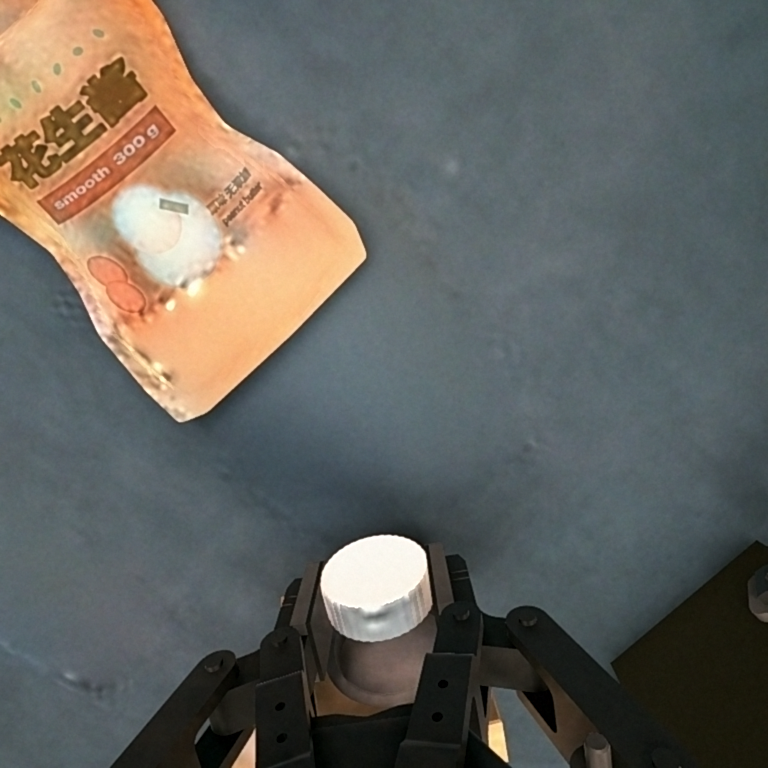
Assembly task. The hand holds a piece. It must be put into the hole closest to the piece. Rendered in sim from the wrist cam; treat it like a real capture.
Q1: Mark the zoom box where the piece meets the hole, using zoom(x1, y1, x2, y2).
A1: zoom(270, 540, 480, 750)
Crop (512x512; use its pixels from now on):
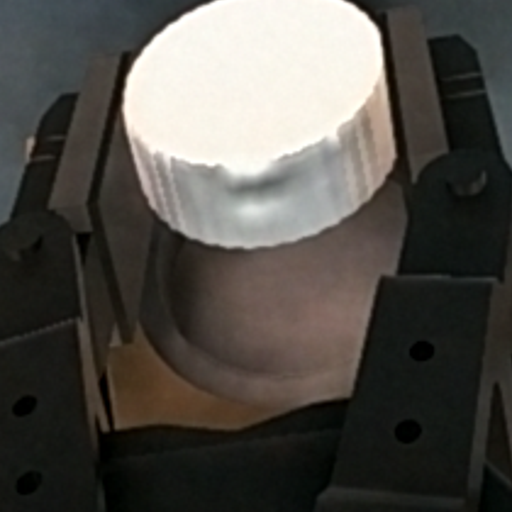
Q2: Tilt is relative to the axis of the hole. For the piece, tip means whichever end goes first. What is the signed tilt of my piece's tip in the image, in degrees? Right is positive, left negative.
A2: -2°
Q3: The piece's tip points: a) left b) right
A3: a
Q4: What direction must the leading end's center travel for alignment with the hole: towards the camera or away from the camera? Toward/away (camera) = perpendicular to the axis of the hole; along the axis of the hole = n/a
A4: towards
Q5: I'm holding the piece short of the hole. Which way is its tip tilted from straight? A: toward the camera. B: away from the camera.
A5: A
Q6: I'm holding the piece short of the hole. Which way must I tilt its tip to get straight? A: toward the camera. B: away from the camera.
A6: B
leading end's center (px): x=270, y=144
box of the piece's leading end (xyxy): [141, 57, 400, 249]
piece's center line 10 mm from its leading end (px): x=258, y=89
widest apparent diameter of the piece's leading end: 265 px
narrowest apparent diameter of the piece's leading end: 183 px
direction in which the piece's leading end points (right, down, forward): [0.18, 0.93, 0.32]
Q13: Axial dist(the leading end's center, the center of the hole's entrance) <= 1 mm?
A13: no
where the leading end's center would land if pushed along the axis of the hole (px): x=292, y=220
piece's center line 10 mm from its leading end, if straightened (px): x=257, y=96
